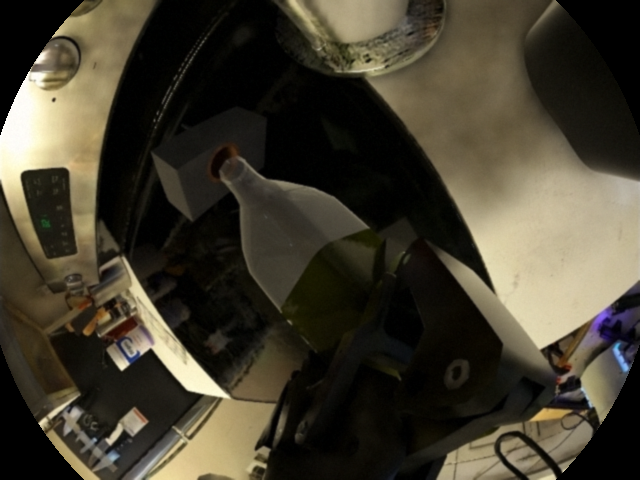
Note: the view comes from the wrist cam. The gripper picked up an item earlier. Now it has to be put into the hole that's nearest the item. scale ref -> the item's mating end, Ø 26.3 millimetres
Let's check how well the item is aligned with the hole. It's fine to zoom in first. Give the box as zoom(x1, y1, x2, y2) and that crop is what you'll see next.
zoom(180, 110, 330, 260)
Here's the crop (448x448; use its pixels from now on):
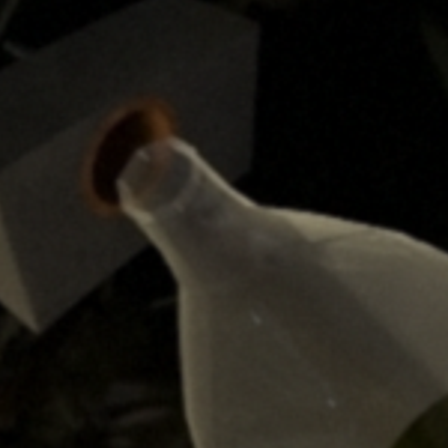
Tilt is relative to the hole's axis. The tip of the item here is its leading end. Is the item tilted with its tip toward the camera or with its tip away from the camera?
It's tilted 12° with its tip away from the camera.
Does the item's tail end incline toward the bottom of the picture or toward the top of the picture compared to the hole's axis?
Down
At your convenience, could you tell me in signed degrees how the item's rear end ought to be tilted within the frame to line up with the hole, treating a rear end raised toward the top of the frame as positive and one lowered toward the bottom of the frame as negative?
+11°
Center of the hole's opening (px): (132, 157)
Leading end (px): (157, 177)
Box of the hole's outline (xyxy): [91, 108, 169, 205]
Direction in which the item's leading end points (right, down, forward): [-0.67, -0.66, 0.34]
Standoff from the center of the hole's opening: 14.7 mm
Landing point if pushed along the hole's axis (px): (123, 157)
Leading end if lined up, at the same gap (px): (166, 177)
